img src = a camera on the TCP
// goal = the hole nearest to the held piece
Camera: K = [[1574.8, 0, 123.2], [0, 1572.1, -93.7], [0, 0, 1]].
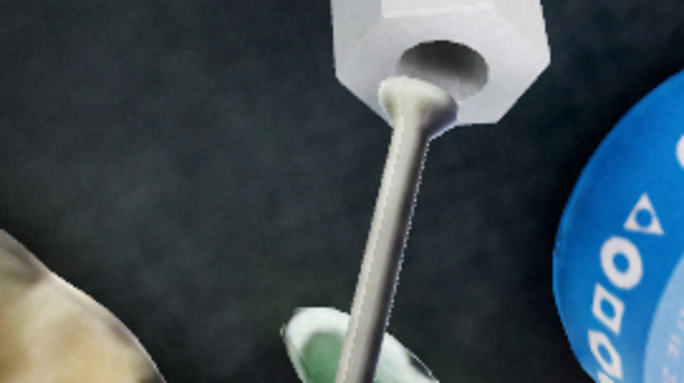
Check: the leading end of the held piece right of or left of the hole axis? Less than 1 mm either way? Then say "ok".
left
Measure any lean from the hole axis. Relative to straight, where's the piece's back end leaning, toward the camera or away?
It's leaning away from the camera.
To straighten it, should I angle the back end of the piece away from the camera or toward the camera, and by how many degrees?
Toward the camera, 15.9 degrees
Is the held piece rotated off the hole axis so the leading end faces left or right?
right
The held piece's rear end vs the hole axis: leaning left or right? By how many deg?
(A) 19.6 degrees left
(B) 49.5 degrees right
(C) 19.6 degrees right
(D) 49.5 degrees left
A
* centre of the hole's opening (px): (442,71)
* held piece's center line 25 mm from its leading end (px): (348,364)
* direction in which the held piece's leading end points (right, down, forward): [0.32, -0.86, 0.40]
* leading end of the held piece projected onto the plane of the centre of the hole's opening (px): (419,74)
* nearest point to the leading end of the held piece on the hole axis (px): (444,92)
